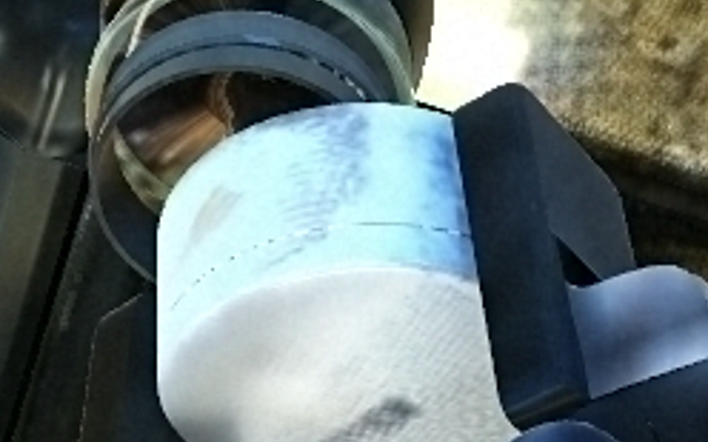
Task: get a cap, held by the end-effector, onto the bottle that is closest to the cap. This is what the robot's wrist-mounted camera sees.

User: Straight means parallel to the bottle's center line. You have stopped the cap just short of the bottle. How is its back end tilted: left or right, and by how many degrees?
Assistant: Right, 5°
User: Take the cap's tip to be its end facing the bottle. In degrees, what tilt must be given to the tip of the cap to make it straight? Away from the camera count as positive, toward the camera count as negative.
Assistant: +12°
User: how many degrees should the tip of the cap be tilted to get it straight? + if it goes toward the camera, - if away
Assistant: -12°
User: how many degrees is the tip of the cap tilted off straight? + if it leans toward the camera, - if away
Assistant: +12°
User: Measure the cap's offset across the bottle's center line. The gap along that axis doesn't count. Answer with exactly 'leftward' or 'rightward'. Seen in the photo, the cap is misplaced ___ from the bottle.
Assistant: rightward
